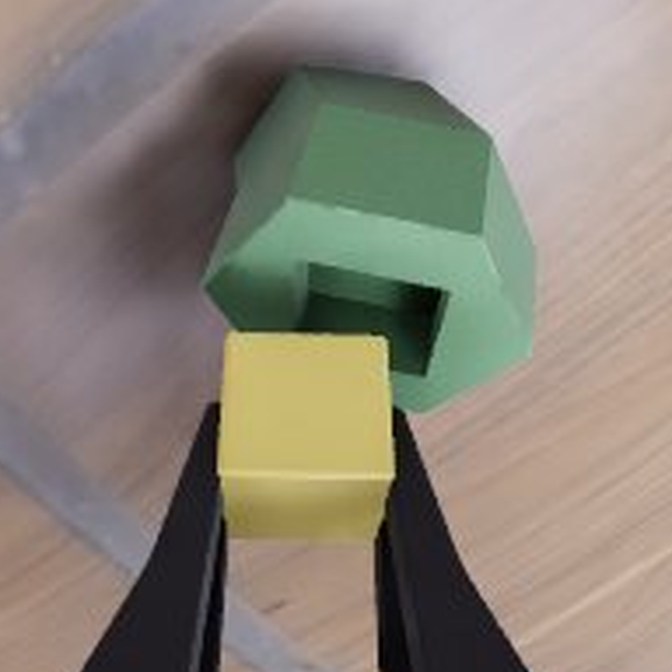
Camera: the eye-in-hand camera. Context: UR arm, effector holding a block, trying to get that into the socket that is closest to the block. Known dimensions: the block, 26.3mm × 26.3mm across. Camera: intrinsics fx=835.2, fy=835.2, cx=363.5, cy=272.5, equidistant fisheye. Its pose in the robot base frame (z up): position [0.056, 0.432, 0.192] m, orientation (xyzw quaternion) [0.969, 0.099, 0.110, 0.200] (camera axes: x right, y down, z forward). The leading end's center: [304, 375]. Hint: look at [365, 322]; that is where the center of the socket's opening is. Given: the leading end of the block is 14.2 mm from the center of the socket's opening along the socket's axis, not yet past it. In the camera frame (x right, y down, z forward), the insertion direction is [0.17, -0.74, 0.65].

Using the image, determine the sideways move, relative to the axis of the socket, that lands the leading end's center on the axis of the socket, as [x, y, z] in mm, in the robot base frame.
[8.1, 0.5, 2.4]

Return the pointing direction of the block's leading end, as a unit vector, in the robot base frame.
[0.02, 0.45, -0.89]

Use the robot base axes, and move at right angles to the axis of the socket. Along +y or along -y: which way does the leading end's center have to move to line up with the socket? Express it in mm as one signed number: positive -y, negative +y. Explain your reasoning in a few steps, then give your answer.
Move right ≈ 8.4 mm, along [0.97, 0.01, 0.26]
Move to the far side ≈ -0.5 mm, along [0.13, -0.88, -0.45]
y: 8.4 × 0.01 + -0.5 × -0.88 = 0.5 mm
So: -0.5

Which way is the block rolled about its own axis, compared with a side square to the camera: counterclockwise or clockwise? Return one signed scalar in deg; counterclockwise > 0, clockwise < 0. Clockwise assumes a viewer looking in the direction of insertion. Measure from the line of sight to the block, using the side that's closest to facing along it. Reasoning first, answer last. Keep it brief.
Across its leading end, its midline runs from [229, 373] to [378, 376]
Square to the camera, that would run from [229, 374] to [378, 375]
So it's rolled about 2° clockwise
So: -2

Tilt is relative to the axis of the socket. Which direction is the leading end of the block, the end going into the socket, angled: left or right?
left

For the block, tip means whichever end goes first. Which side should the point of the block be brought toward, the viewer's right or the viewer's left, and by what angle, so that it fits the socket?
The viewer's right, 12°

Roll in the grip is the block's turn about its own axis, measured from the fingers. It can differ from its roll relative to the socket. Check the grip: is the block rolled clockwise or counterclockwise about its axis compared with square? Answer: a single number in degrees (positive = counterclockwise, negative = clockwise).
0

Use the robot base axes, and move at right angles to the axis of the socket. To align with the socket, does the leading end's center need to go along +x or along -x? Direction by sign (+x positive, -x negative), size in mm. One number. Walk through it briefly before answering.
Move right ≈ 8.4 mm, along [0.97, 0.01, 0.26]
Move to the far side ≈ -0.5 mm, along [0.13, -0.88, -0.45]
x: 8.4 × 0.97 + -0.5 × 0.13 = 8.1 mm
So: 8.1

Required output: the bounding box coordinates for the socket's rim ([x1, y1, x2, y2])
[289, 258, 451, 378]

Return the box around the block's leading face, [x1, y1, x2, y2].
[226, 329, 386, 414]

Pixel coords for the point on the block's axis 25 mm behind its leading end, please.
[303, 505]

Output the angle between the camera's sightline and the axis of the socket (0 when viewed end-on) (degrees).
53 degrees

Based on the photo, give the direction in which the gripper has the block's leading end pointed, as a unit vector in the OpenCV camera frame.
[-0.04, -0.77, 0.64]

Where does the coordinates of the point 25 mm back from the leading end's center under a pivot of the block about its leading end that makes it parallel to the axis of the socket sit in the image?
[271, 501]

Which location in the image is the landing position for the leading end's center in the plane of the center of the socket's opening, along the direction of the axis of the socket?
[320, 313]
